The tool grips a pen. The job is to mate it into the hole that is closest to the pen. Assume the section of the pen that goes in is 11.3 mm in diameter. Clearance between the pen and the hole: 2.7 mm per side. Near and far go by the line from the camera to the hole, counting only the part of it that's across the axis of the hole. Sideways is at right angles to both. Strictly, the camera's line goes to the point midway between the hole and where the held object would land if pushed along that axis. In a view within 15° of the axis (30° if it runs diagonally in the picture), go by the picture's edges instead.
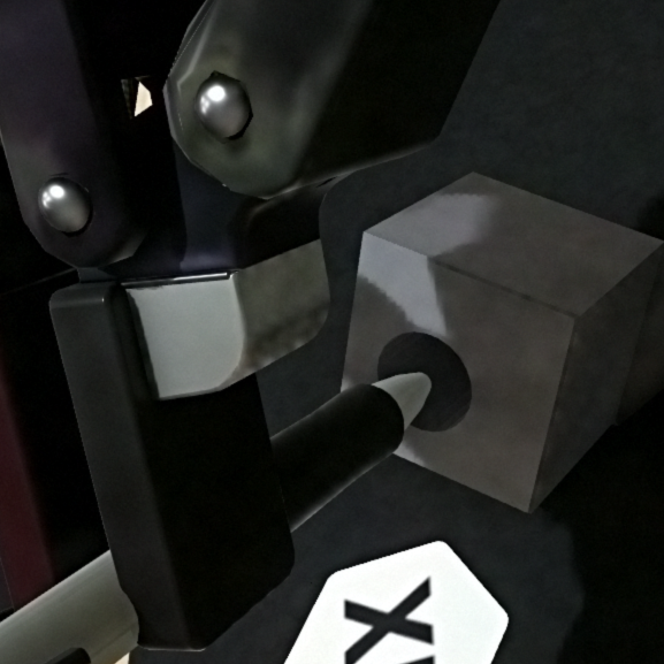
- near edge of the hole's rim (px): (458, 355)
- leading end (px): (420, 383)
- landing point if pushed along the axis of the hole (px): (423, 381)
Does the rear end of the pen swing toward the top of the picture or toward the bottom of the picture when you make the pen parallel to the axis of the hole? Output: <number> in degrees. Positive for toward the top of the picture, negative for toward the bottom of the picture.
-1.2
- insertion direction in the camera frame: [0.44, -0.41, 0.80]
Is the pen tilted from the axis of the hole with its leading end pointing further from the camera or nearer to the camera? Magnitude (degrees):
7.0° further
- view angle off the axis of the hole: 37.7°
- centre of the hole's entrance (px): (423, 382)
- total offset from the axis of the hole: 0.3 mm
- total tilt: 7.1°
